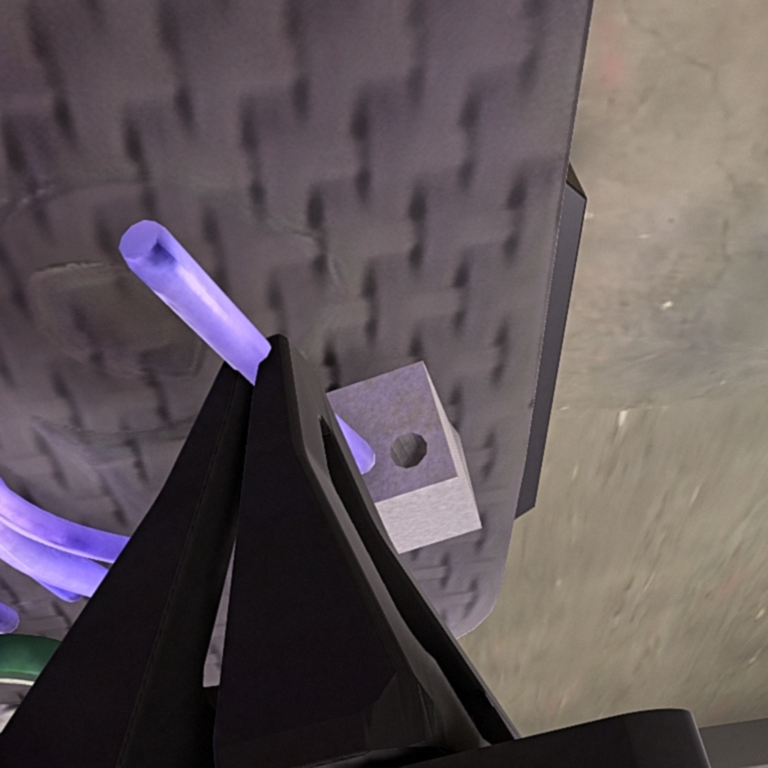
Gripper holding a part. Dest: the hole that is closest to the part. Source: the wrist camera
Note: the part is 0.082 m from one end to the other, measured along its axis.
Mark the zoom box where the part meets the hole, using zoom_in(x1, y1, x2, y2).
zoom_in(320, 360, 510, 550)
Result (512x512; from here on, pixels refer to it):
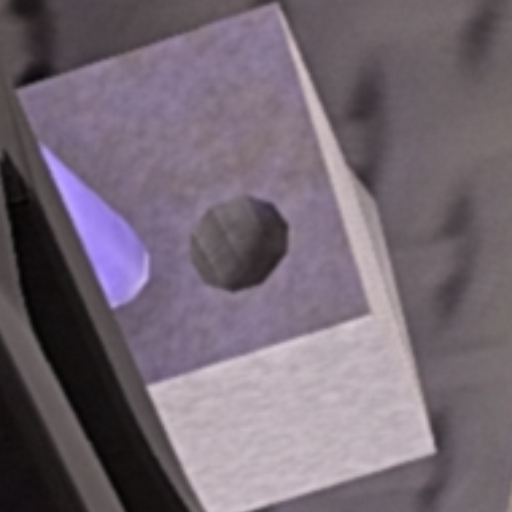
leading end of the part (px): x=115, y=274
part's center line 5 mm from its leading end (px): x=92, y=251
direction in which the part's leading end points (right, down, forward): [0.33, 0.42, 0.84]
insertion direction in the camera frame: [0.23, 0.43, 0.87]
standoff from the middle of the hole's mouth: 0.0048 m
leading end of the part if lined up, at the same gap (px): x=226, y=220
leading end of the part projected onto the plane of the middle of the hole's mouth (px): x=131, y=296
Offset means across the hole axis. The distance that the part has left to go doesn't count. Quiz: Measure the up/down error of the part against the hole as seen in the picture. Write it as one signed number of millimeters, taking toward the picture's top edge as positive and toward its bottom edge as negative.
-3.7 mm
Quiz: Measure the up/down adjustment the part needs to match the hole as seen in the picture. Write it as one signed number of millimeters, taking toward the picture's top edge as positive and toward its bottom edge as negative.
+3.7 mm
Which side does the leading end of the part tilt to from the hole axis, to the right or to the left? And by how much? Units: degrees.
right, 6°
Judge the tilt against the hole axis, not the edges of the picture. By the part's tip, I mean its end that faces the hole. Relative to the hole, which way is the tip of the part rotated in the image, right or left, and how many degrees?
Right, 6 degrees
